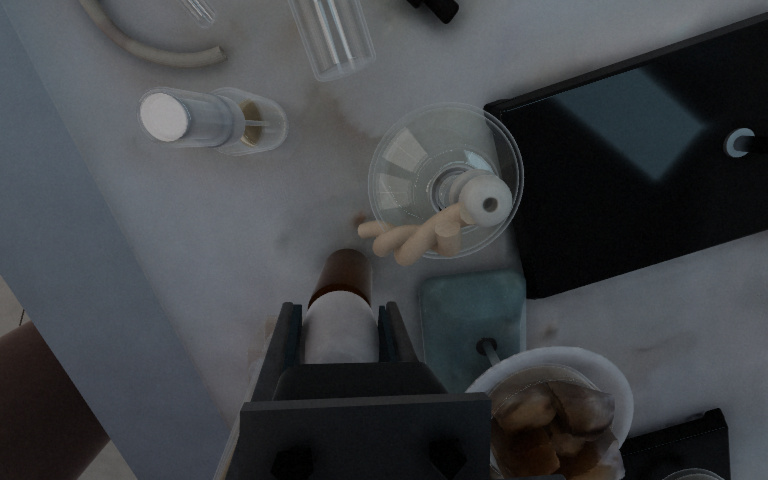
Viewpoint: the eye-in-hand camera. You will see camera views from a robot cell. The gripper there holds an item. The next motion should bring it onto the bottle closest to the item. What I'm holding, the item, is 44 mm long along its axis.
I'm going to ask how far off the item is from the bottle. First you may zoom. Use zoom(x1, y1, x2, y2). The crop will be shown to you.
zoom(250, 180, 500, 430)
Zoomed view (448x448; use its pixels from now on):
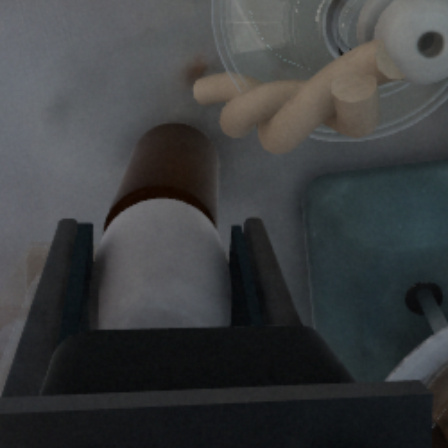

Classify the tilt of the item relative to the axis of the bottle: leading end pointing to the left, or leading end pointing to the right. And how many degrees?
3° left

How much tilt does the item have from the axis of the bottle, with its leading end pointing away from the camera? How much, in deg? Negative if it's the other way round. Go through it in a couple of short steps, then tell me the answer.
If it were straight, the item would be seen about 30° from end-on
It's seen about 21° from end-on
Its rear end leans 30 - 21 = 9° nearer to the camera, so its leading end points further from the camera
Answer: 9

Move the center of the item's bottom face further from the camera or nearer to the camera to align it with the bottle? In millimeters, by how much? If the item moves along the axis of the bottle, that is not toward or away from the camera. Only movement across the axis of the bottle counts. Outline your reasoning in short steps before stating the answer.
Leading end at (161, 258), bottle at (160, 243)
Gap along the axis ≈ 22.1 mm
Pushed straight on, it lands at (167, 216)
Its miss has a component of 28.0 px nearer to the camera
Scale that way ≈ 3.32 px/mm
Offset = 28.0 / 3.32 = 8.4 mm
Answer: 8.4 mm further

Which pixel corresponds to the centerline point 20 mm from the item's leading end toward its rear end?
(161, 293)

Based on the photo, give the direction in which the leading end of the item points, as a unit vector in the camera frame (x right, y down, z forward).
[-0.12, -0.13, 0.98]

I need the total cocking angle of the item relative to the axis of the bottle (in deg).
10
